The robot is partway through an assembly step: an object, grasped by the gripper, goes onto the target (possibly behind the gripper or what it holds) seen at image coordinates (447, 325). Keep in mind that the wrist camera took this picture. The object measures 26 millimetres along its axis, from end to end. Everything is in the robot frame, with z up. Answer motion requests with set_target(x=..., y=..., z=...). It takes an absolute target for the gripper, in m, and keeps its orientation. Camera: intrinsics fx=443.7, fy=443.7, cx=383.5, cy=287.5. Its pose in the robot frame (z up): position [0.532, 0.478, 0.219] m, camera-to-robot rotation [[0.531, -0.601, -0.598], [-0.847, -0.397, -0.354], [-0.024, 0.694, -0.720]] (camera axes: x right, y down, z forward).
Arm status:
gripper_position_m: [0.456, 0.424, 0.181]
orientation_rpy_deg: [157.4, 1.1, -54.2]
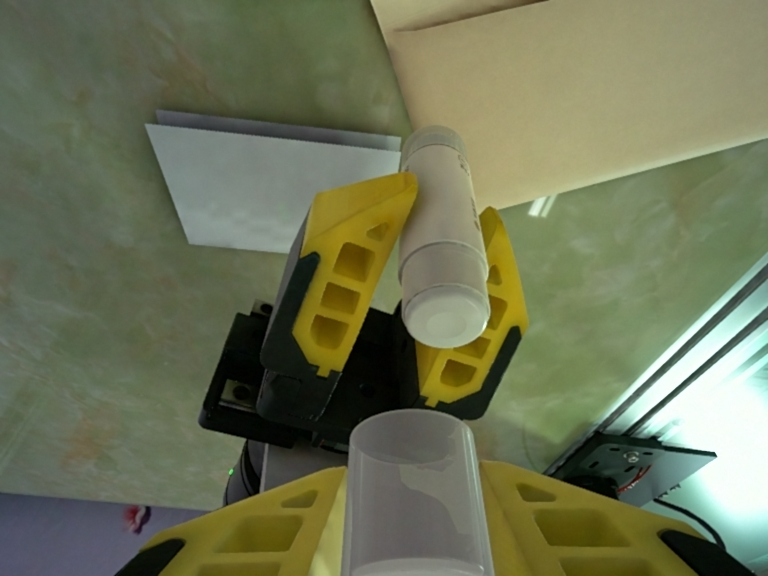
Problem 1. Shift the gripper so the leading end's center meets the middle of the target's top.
set_target(x=0.463, y=0.417, z=0.152)
